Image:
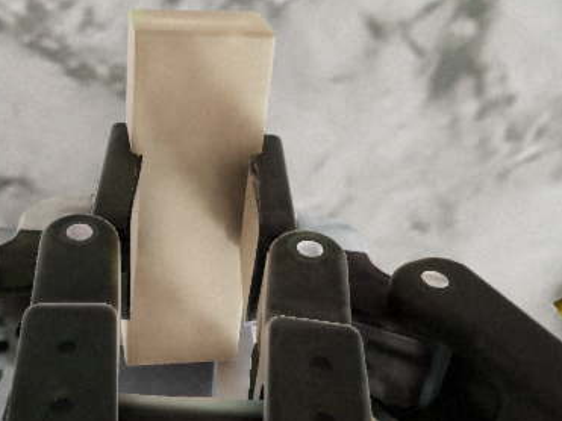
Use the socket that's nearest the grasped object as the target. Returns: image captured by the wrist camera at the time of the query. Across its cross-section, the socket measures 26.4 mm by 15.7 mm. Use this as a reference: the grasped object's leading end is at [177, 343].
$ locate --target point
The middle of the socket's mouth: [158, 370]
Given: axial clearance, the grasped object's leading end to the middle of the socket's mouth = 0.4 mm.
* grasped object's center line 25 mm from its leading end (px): [184, 253]
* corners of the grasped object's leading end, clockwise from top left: [120, 326], [224, 321], [236, 361], [125, 367]
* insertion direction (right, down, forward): [-0.06, 0.84, 0.53]
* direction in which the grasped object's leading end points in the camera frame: [-0.07, 0.86, 0.51]
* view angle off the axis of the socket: 46.7°
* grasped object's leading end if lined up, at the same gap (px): [158, 368]
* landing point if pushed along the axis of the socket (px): [177, 345]
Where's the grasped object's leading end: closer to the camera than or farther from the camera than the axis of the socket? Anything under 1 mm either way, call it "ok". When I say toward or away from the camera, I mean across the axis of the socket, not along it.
farther
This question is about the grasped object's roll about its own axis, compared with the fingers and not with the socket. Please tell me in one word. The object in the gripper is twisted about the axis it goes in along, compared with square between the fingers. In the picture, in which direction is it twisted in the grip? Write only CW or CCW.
CCW
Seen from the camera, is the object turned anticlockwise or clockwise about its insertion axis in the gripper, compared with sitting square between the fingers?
Anticlockwise
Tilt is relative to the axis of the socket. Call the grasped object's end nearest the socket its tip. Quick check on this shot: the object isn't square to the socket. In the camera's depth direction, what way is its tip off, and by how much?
Toward the camera, 1.8°
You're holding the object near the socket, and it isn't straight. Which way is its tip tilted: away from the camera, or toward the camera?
toward
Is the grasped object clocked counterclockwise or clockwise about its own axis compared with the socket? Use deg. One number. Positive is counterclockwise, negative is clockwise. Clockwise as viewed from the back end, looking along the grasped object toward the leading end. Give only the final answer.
7.7
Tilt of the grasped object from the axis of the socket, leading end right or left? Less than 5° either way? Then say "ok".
ok
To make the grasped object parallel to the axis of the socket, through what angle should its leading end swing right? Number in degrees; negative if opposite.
0.5
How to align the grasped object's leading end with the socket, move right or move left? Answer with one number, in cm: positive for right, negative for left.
-0.40
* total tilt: 1.9°
